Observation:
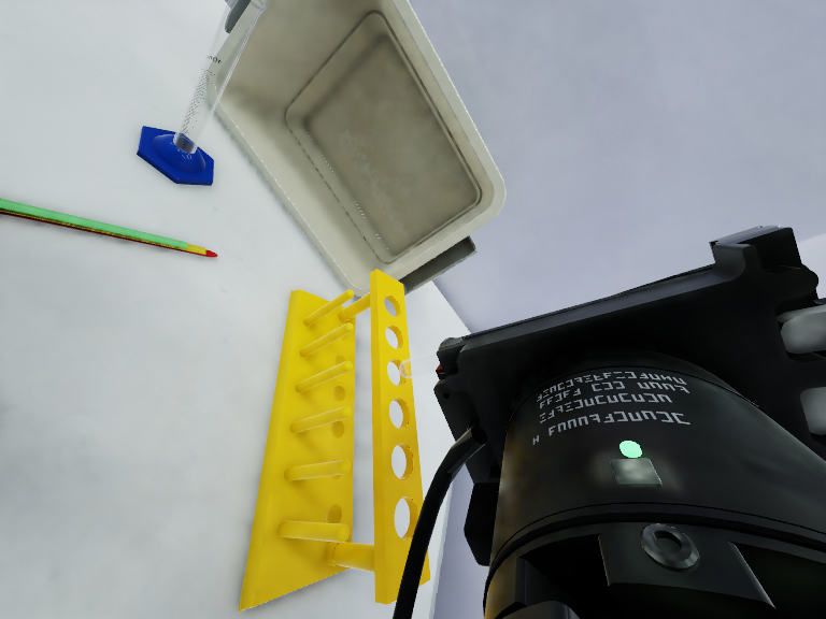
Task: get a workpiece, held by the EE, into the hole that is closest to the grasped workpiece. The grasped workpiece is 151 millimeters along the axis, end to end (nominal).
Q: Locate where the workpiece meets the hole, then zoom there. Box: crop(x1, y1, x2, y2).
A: crop(350, 340, 460, 450)
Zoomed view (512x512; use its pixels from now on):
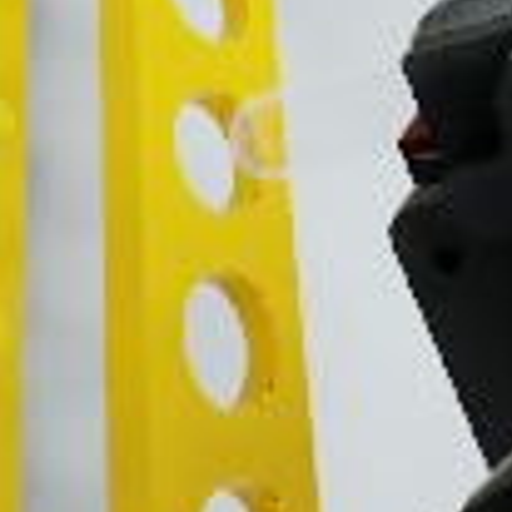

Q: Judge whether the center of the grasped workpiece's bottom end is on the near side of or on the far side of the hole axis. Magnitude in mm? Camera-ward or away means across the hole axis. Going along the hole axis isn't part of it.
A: far side, 0.2 mm

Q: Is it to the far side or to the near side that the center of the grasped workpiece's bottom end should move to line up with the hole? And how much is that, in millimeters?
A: near side, 0.2 mm

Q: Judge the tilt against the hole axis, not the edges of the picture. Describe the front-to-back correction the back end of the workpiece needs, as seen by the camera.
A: Leaning toward the camera

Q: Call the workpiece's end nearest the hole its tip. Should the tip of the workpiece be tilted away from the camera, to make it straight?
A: Yes

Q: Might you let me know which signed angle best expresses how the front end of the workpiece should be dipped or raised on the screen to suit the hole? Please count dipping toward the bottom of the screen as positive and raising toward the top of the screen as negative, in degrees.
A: +5°

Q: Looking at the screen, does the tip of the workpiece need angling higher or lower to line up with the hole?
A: Lower

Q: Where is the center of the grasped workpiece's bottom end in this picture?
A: (237, 144)

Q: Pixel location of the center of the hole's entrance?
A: (220, 150)

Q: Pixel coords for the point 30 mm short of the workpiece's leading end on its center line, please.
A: (383, 108)

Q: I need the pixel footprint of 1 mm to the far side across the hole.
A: 3.6

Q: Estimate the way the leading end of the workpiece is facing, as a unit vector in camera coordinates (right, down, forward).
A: [-0.83, 0.31, 0.47]

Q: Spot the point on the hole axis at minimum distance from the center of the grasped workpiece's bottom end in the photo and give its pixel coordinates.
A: (236, 144)

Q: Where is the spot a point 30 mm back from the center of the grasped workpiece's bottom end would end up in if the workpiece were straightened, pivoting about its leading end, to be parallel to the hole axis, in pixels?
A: (370, 95)

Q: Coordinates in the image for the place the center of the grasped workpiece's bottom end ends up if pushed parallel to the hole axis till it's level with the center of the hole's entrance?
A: (221, 150)
